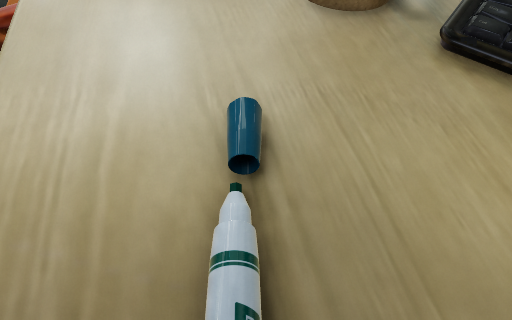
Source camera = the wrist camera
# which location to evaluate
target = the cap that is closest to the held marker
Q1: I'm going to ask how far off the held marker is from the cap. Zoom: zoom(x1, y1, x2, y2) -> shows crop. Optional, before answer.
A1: zoom(160, 110, 290, 240)
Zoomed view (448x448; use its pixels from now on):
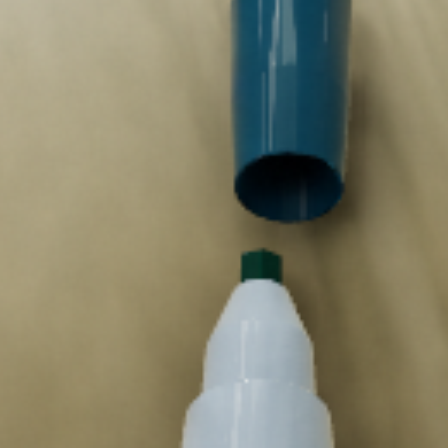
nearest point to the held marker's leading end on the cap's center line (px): [288, 252]
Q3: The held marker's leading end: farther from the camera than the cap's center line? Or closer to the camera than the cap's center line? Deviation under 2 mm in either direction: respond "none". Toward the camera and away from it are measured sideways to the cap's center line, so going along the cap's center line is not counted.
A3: none
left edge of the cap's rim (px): [237, 187]
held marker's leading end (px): [257, 250]
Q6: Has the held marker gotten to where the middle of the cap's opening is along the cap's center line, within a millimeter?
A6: no
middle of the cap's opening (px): [289, 188]
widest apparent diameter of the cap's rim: 103 px
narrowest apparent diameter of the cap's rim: 68 px
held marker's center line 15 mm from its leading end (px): [255, 352]
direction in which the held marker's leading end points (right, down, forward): [-0.02, -0.72, 0.69]
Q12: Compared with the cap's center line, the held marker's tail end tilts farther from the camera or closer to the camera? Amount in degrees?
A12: 2° closer
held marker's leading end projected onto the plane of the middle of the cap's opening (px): [259, 186]
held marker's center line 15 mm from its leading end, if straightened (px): [254, 354]
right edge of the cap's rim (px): [340, 189]
